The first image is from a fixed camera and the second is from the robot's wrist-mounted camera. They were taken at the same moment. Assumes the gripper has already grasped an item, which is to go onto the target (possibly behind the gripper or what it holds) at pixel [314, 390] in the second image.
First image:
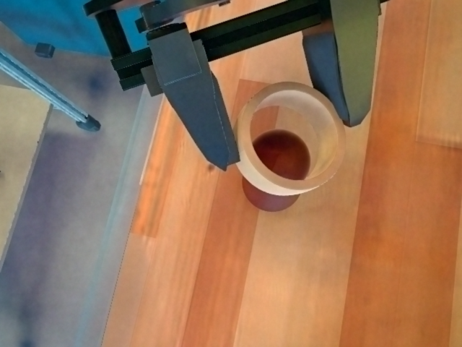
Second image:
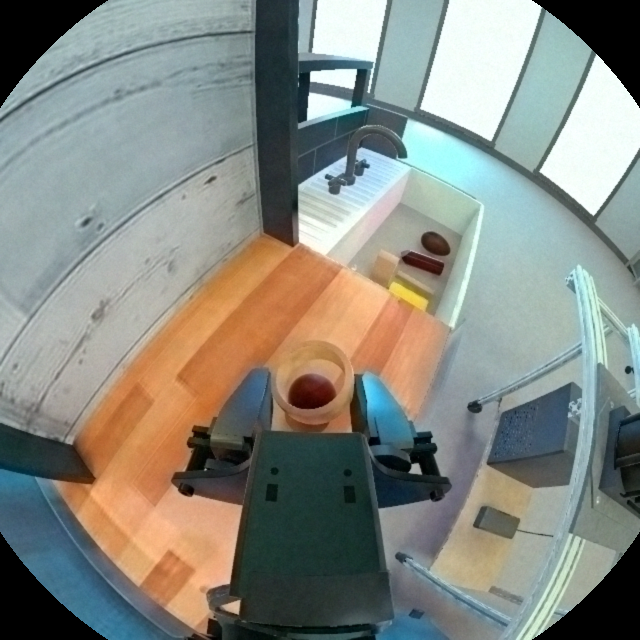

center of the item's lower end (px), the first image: (280, 145)
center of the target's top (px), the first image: (279, 152)
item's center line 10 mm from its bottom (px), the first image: (289, 138)
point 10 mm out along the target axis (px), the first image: (281, 146)
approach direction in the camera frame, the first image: [0.07, 0.20, 0.98]
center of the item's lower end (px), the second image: (316, 387)
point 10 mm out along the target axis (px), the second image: (315, 386)
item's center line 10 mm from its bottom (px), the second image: (312, 380)
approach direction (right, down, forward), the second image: [-0.09, 0.50, 0.86]
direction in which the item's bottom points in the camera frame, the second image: [0.18, 0.58, 0.79]
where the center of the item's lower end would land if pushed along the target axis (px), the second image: (314, 392)
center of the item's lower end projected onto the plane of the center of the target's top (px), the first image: (278, 151)
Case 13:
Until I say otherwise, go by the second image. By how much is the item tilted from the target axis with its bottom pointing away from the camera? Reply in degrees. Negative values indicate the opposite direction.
-2
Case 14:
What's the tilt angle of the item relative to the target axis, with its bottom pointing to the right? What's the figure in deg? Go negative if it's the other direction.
17
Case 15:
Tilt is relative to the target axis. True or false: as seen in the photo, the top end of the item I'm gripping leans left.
True
